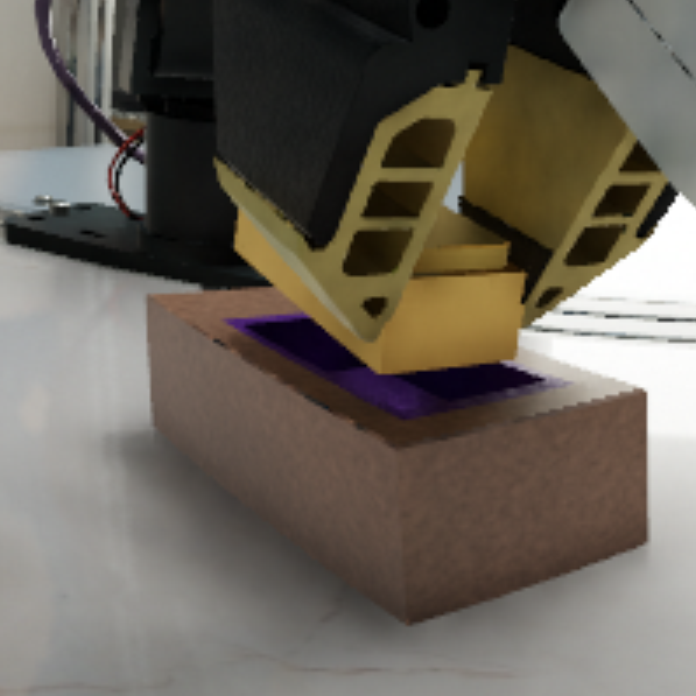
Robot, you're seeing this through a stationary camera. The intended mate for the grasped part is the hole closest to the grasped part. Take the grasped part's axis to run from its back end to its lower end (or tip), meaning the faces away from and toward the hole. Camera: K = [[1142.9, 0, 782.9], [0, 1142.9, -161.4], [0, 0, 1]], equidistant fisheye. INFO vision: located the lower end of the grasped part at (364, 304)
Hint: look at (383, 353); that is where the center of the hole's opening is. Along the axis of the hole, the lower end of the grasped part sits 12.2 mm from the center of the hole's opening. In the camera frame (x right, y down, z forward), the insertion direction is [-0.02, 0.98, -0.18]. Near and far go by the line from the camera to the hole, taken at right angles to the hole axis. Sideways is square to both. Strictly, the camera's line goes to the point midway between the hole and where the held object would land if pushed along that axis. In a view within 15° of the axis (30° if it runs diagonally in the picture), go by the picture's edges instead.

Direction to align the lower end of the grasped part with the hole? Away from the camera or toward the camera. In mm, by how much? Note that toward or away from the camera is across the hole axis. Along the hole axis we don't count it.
Unclear from this view: probably between 3.0 mm toward and 9.0 mm away. A closer look or another angle would help.
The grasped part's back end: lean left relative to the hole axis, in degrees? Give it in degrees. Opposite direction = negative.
-8
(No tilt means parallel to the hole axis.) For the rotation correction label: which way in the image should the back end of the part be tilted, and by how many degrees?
Left, 8°
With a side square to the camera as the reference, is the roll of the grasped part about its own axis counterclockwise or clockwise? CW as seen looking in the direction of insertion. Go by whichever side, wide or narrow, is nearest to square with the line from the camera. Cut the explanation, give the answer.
Counterclockwise
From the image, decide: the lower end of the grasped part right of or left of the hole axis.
Left
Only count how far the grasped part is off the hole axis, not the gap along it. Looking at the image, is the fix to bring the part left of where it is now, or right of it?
The fix is to bring it right.
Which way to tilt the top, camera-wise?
Away from the camera.
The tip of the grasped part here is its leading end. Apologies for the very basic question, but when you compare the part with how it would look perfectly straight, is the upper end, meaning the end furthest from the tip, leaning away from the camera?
No
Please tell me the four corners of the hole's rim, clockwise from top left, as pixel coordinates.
(240, 324), (371, 311), (549, 380), (399, 410)
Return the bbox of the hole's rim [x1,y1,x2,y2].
[240, 311, 549, 410]
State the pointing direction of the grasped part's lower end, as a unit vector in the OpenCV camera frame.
[-0.19, 0.98, -0.11]
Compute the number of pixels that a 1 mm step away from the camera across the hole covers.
1.3
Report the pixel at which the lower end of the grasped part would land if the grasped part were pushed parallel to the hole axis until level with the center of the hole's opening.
(365, 359)
